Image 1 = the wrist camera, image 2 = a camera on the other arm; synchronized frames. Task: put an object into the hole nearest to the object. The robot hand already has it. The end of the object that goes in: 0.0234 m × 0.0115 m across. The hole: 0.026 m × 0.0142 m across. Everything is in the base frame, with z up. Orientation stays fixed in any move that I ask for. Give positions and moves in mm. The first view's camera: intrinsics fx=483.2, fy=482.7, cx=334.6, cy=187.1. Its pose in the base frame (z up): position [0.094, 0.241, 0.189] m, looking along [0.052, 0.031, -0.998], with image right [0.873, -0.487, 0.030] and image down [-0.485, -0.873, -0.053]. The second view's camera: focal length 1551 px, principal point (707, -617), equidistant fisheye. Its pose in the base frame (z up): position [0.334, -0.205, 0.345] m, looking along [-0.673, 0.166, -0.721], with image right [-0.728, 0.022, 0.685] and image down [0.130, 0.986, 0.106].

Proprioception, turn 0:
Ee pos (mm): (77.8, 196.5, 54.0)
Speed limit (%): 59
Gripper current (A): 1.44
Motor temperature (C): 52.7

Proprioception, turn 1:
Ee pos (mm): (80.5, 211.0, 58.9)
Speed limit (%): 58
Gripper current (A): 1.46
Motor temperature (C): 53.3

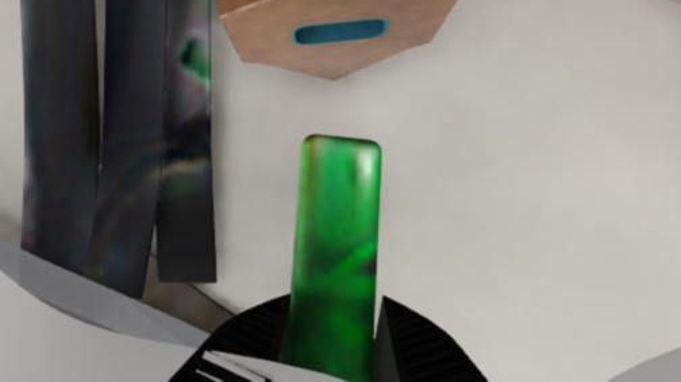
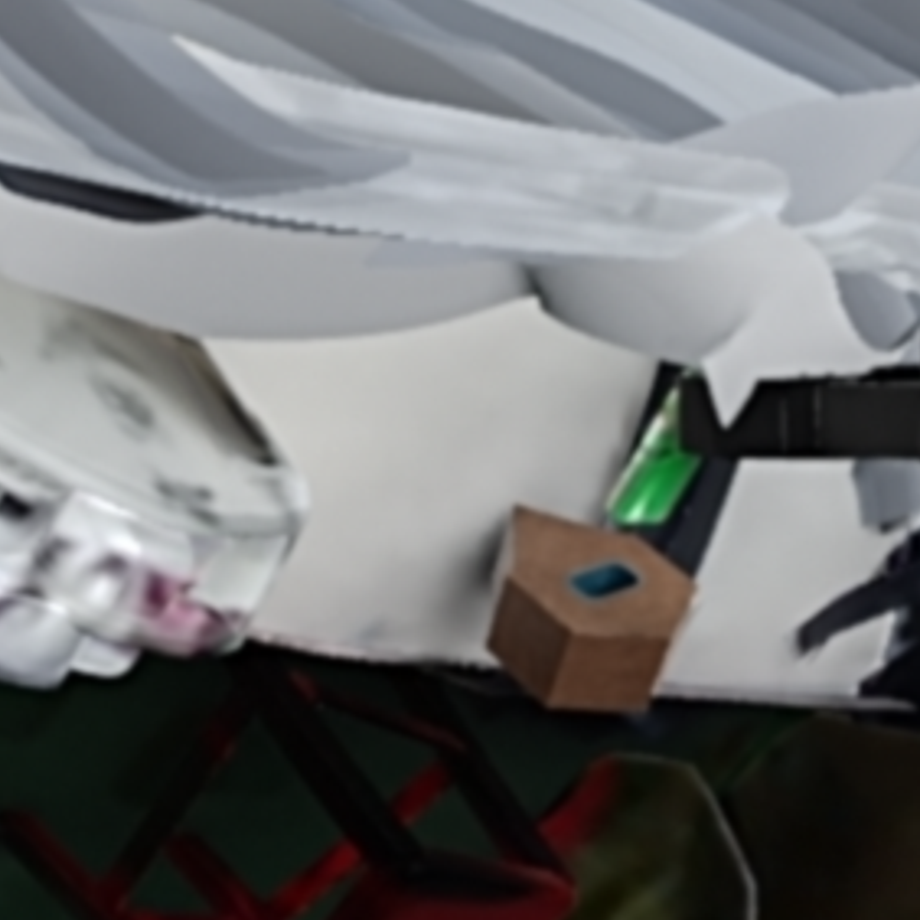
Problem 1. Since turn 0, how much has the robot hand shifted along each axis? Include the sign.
(2.7, 14.5, 4.9)

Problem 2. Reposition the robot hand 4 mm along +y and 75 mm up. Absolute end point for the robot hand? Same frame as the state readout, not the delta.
(80.5, 215.0, 133.9)
